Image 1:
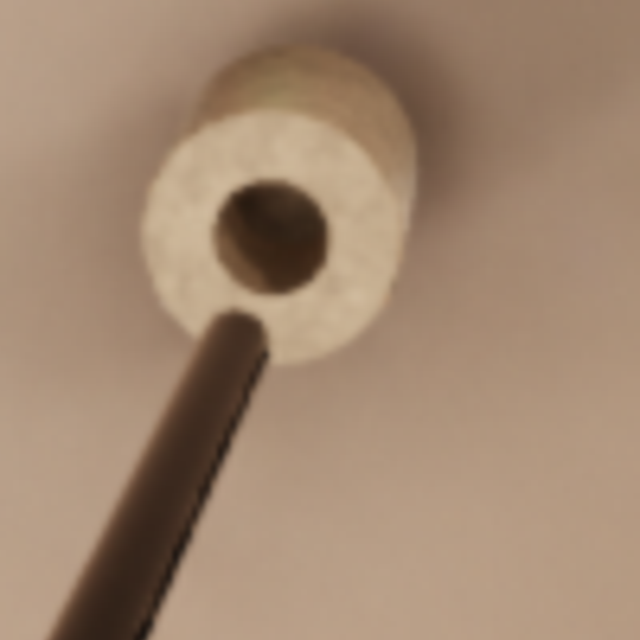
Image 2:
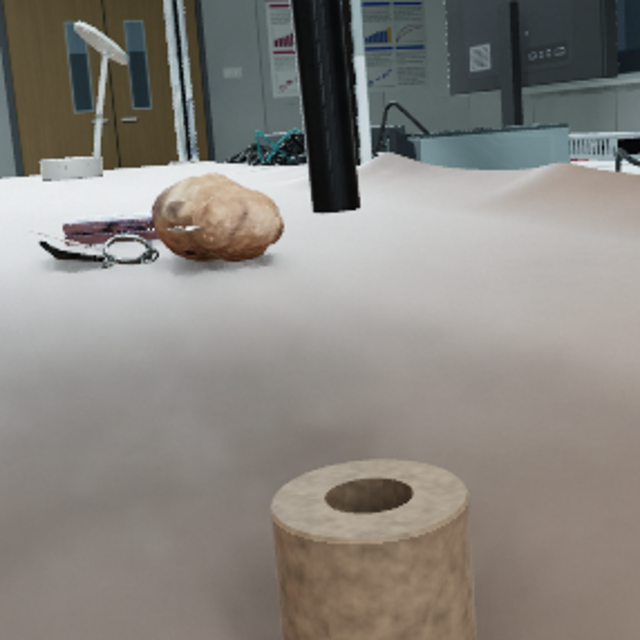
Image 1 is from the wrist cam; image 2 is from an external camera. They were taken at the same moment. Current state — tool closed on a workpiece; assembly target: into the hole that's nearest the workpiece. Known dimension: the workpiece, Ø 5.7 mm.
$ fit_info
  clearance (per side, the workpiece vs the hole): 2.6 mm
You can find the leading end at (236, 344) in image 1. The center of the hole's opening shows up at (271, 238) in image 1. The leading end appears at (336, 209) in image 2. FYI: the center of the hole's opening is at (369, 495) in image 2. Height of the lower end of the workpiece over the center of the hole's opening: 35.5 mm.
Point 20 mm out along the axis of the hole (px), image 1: (248, 304)
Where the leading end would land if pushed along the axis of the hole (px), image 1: (278, 221)
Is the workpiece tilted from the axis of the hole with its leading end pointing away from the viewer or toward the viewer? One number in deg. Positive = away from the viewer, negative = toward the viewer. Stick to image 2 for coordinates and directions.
1.4
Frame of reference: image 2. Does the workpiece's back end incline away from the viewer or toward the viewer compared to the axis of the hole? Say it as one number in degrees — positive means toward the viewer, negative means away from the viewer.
1.4
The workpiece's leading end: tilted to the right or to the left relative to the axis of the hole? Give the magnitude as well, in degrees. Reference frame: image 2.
Right, 1.7°
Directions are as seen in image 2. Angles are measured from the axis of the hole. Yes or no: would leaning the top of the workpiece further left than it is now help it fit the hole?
no
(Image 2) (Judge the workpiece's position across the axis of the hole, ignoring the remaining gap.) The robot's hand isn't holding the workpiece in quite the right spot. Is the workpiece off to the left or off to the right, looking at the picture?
It's off to the left.
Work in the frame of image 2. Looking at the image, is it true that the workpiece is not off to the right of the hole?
Yes
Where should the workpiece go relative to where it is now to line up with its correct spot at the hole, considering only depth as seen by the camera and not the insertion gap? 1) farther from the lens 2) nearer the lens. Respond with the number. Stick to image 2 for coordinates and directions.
2
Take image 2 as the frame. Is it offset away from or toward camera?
Away
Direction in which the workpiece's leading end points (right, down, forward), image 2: [0.10, 0.98, 0.17]
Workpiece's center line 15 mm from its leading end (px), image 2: (323, 82)
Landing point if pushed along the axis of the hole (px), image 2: (357, 492)
